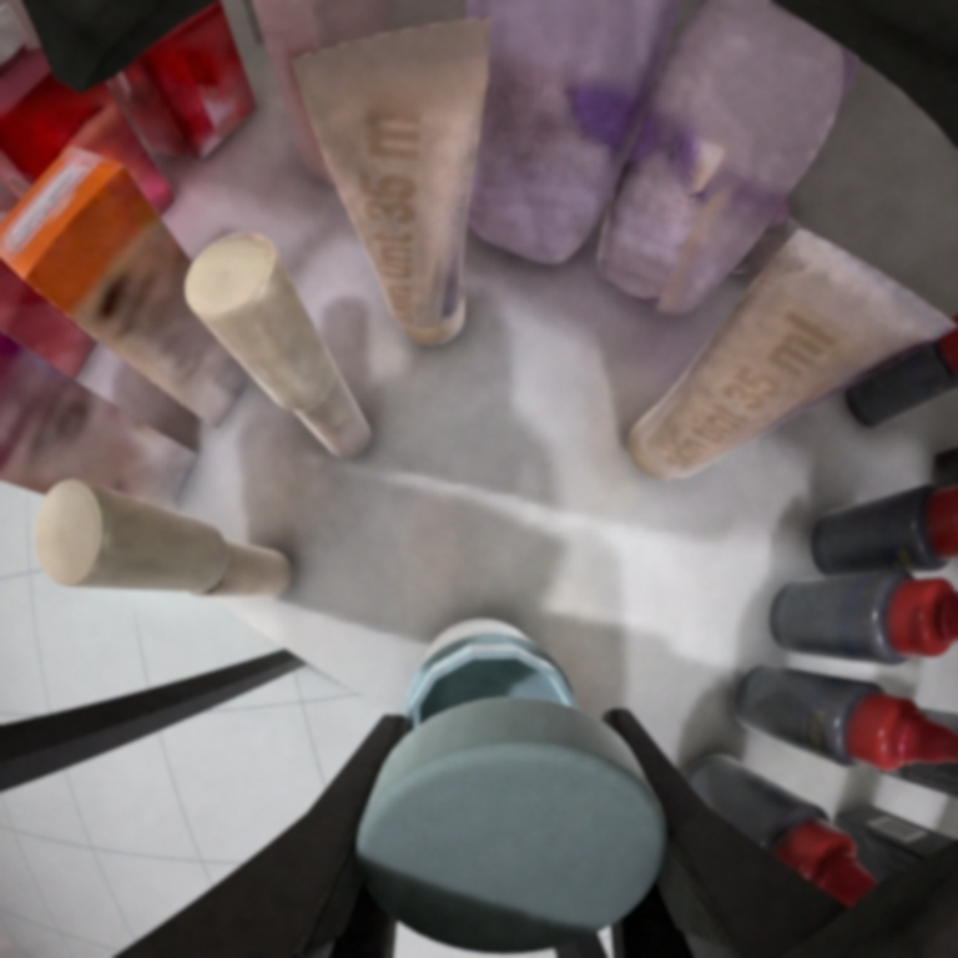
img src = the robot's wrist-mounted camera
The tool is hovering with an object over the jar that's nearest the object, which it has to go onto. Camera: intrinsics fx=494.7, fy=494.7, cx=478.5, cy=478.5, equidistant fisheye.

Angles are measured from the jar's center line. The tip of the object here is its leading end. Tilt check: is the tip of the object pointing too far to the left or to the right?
right
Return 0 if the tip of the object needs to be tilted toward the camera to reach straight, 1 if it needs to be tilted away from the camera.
1
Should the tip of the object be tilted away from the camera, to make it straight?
Yes
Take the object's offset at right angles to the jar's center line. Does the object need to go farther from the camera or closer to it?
Closer to the camera, by 5.6 mm.
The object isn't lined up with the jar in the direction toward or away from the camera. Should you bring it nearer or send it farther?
Nearer
